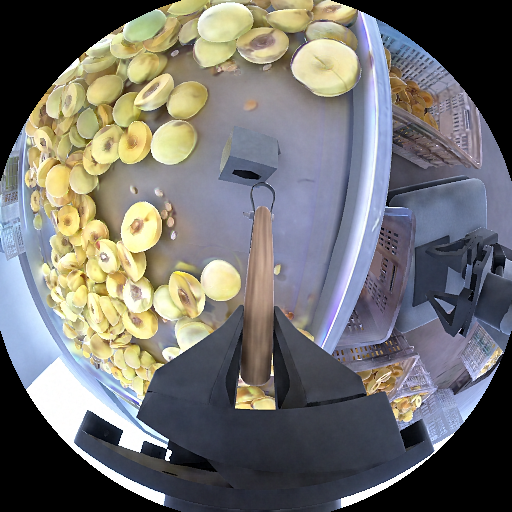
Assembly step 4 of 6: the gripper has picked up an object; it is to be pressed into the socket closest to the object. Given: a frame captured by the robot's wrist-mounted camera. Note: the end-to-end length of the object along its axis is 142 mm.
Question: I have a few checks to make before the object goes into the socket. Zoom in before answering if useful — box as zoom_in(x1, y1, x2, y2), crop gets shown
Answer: zoom_in(190, 140, 340, 290)
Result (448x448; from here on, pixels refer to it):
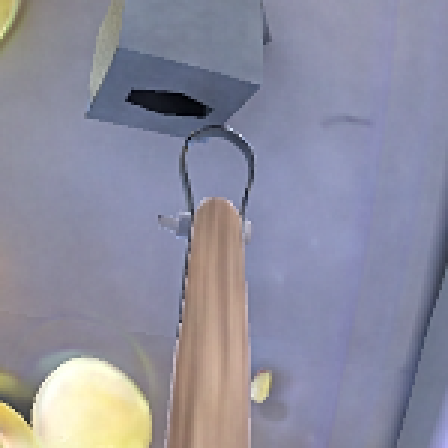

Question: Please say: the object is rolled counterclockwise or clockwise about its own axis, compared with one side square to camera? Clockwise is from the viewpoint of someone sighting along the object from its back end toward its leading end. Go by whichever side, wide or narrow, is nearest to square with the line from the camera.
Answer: Clockwise

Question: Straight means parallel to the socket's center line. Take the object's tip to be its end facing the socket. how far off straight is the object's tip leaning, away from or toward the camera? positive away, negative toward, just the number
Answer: +8°

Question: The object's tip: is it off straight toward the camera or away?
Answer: Away, by 8°.

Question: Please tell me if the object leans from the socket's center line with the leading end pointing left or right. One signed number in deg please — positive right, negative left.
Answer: 1

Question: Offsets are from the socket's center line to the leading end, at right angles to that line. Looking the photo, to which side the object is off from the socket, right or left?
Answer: Right

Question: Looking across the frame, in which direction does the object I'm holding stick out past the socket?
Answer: To the right.

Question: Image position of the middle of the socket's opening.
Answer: (170, 103)

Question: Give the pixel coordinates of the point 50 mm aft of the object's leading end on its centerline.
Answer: (212, 308)

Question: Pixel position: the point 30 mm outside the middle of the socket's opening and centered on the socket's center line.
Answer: (164, 203)

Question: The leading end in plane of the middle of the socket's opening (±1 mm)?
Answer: No

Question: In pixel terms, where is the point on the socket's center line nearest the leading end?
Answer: (168, 129)

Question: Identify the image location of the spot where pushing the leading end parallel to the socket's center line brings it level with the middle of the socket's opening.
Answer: (219, 104)
